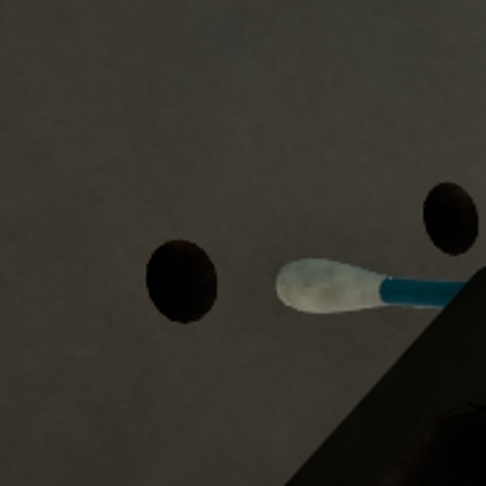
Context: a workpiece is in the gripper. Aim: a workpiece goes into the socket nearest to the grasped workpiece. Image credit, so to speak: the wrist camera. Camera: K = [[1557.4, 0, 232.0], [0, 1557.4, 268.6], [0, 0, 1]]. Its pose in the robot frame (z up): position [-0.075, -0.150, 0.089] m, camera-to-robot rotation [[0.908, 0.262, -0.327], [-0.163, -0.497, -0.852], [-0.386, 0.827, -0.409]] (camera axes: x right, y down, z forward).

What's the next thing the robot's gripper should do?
Swing the workpiece's rear end 10° toward the top of the picture, pivoting on its leading end. Move the workpiece 2.5 mm toward the top of the picture and 7.0 mm away from the viewer. Then slide it straight in.
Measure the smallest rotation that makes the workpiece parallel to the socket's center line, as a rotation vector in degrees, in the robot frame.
[-5, 6, 6]
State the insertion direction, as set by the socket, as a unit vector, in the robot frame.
[-0.74, -0.67, 0.00]
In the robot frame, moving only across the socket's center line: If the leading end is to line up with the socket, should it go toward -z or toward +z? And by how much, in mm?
-z, 6.7 mm
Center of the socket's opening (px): (182, 281)
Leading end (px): (284, 283)
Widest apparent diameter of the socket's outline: 86 px
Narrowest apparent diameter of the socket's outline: 71 px
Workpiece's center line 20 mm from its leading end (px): (435, 294)
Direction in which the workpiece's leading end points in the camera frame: [-0.58, -0.04, 0.81]
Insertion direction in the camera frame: [-0.56, 0.14, 0.81]
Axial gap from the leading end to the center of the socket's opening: 26.8 mm
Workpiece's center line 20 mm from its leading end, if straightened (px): (430, 250)
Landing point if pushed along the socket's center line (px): (133, 317)
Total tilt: 10°
